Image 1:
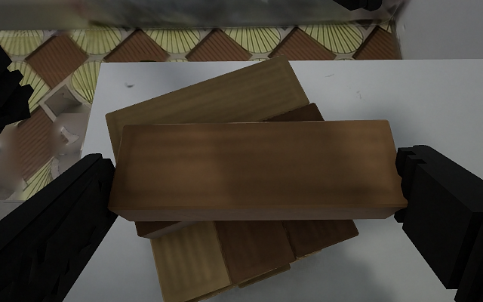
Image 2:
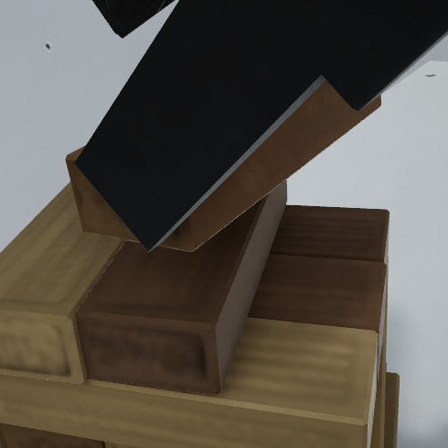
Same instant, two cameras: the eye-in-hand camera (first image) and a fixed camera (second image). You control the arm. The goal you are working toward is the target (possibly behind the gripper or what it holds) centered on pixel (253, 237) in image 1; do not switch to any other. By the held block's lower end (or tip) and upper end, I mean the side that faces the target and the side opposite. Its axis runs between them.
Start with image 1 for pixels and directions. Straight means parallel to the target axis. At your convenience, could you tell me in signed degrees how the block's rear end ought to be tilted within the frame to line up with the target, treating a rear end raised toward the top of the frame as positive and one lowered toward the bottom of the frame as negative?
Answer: -5.1°
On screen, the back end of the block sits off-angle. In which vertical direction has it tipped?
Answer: Up
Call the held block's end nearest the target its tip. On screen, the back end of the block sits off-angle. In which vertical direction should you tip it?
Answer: Down
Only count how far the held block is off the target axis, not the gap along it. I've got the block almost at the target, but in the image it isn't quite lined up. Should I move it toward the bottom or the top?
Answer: bottom
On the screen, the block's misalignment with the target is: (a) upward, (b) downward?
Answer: (a) upward
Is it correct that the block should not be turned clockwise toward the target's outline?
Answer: Yes
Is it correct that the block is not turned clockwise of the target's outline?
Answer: No
